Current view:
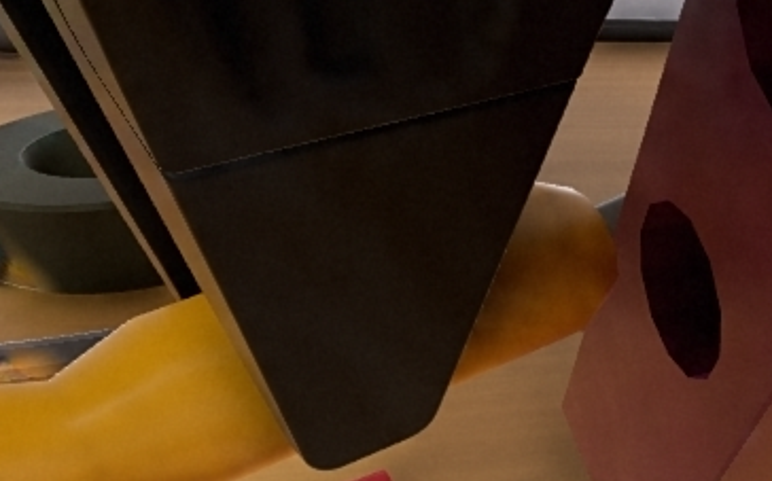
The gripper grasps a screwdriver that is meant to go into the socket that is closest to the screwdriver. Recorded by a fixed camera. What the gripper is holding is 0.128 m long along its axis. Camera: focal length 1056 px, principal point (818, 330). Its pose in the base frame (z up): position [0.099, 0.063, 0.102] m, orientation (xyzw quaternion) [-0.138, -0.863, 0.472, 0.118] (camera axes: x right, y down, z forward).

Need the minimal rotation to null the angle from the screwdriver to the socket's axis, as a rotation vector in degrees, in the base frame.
[1, -4, -13]
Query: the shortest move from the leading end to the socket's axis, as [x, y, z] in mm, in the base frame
[-2.2, 10.8, -1.8]
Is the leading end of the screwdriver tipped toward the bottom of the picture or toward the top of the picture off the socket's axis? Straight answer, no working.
Up
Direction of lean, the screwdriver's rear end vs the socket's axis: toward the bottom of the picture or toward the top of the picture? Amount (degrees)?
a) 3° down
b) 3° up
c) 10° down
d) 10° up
c
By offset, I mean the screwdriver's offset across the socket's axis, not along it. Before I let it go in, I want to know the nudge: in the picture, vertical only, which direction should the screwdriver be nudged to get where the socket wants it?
Down
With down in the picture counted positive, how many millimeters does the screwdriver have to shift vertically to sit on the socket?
7.2 mm
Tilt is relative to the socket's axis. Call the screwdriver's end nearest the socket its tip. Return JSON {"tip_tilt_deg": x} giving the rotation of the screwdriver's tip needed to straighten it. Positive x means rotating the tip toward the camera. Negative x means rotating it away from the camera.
{"tip_tilt_deg": 9}
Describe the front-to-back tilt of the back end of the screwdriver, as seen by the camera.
Leaning toward the camera
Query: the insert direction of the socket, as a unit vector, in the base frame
[-0.98, -0.20, 0.00]
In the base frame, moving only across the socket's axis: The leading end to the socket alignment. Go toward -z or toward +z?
-z
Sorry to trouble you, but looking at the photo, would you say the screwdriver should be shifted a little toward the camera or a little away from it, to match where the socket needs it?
toward
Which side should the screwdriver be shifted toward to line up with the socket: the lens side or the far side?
the lens side
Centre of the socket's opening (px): (678, 290)
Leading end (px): (593, 238)
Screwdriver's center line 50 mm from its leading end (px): (65, 446)
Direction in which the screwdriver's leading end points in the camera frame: [0.71, -0.38, 0.59]
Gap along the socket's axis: 4.8 mm
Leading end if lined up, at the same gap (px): (635, 300)
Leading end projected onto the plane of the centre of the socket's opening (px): (634, 230)
